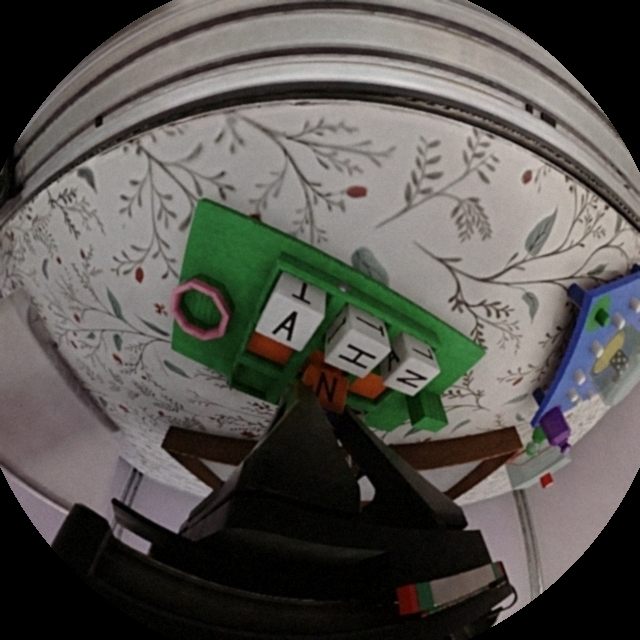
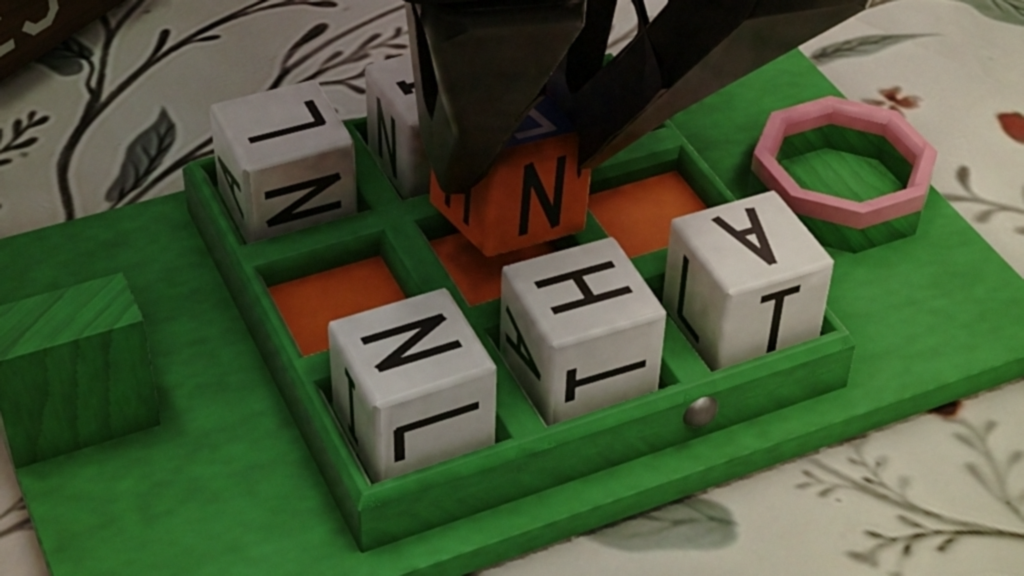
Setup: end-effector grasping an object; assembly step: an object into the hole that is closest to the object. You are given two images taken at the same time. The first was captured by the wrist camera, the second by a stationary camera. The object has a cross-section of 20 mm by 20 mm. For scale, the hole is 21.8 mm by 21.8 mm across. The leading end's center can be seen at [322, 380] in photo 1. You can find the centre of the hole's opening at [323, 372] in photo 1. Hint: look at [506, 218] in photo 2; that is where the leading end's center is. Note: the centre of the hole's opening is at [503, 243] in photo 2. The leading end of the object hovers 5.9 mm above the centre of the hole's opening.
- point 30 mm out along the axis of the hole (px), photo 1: [320, 423]
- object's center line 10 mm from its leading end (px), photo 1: [318, 397]
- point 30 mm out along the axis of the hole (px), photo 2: [507, 104]
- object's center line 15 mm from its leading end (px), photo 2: [512, 141]
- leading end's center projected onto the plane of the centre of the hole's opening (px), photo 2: [505, 244]
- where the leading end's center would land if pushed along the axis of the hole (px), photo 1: [323, 372]

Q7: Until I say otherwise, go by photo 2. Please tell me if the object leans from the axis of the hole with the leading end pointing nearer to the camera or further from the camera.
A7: nearer

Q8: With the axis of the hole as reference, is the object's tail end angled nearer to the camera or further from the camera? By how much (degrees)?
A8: further, 9 degrees

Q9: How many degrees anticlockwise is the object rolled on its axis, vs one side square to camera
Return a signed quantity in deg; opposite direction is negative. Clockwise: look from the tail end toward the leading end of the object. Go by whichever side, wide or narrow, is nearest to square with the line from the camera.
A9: 34

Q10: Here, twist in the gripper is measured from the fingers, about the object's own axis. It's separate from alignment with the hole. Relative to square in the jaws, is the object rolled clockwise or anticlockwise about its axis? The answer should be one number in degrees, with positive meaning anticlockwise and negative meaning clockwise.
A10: 13

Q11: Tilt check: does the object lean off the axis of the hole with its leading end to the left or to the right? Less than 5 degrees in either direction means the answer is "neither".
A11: neither

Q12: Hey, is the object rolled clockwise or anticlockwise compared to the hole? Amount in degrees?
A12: anticlockwise, 6 degrees

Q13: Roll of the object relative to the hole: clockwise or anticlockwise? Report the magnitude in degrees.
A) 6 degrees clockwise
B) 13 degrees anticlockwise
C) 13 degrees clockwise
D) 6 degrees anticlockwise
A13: D
